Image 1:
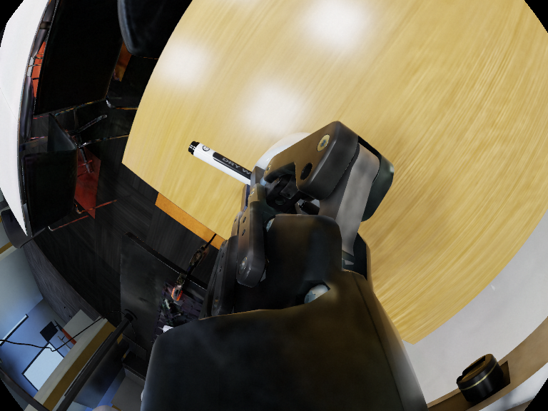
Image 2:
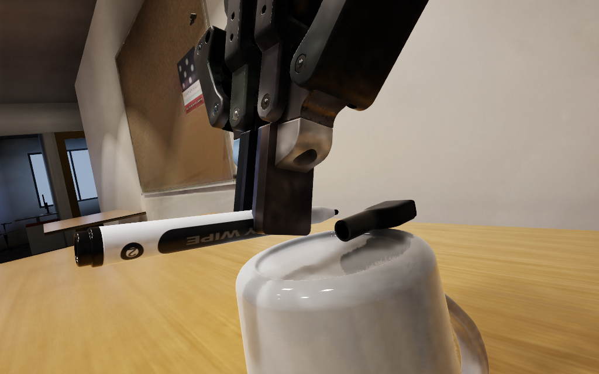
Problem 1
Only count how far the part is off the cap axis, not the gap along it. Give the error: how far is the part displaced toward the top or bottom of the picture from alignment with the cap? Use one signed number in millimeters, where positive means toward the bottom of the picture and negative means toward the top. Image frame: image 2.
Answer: -8 mm

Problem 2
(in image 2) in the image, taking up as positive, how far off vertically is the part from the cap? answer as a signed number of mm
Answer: +8 mm

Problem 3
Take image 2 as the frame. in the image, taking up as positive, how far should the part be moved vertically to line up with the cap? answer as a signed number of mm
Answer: -8 mm

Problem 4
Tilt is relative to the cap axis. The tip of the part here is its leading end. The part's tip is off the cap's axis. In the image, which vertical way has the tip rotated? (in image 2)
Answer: Down

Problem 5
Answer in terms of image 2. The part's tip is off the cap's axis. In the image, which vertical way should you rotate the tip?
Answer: Up

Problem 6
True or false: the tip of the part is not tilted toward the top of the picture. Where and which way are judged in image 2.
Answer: True
